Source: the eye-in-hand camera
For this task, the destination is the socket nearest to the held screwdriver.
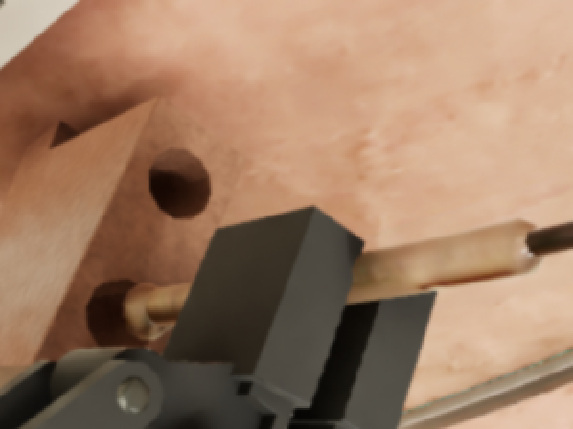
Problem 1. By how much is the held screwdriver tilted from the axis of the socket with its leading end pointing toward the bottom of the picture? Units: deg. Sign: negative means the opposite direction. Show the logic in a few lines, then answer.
Leading end at (143,312)
50 mm back along its center line: (390,277)
If it were straight, that would be at (390,269)
The difference has a component of 8.0 px toward the bottom of the picture
At about 9.53 px/mm, that's 8.0 / 9.53 = 0.8 mm
Its back end leans asin(0.8 / 50) = 1° that way, so its leading end points toward the top of the picture
So: -1
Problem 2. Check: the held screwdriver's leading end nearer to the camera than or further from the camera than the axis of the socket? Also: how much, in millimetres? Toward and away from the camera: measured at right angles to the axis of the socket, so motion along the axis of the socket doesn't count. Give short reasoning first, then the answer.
Leading end at (143,312), socket at (121,316)
Gap along the axis ≈ 1.0 mm
Pushed straight in, it lands at (139,312)
Its miss has a component of 18.8 px further from the camera
Scale that way ≈ 6.01 px/mm
Offset = 18.8 / 6.01 = 3.1 mm
So: further, 3.1 mm
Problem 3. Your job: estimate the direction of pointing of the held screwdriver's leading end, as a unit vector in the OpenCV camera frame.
[-0.58, 0.35, 0.73]
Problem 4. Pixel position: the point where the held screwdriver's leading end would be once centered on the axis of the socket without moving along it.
(125,316)
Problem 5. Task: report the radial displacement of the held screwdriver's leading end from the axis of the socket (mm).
3.1 mm
